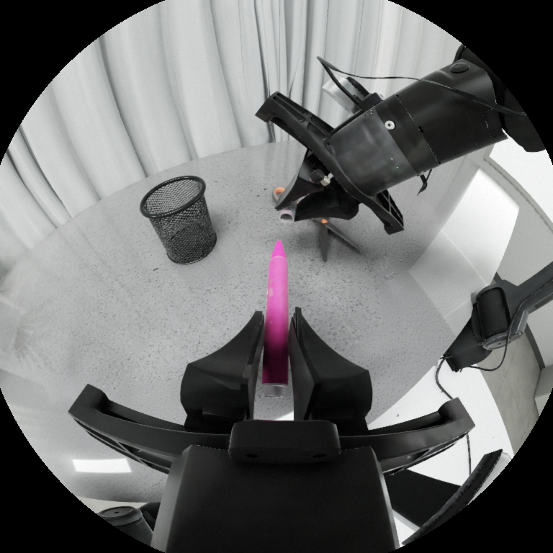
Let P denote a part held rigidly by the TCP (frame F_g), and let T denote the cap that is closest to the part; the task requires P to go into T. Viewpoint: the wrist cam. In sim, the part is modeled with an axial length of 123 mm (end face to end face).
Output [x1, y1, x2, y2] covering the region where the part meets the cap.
[220, 190, 320, 290]
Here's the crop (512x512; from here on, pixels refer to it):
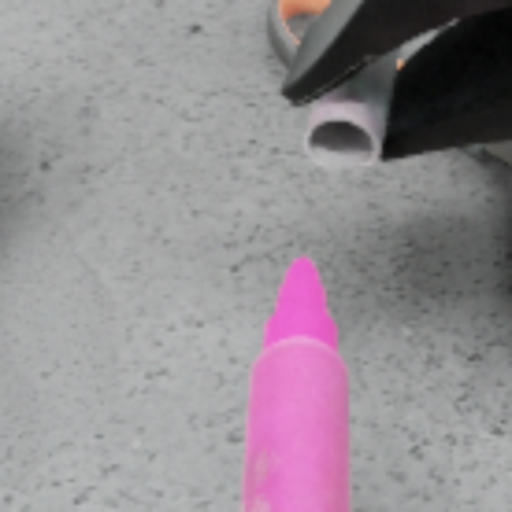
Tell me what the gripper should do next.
Swing the part's rear end 8° to the left and 8° away from the viewer, pivoting on its leading end. Move the part 2 mm to the right and 4 mm away from the viewer. Then push it straight in.
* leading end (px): (302, 259)
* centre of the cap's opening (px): (340, 144)
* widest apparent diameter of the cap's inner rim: 65 px
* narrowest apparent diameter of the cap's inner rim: 47 px
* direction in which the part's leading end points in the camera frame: [0.03, -0.80, 0.61]
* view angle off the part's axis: 43°
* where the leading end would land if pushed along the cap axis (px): (332, 127)
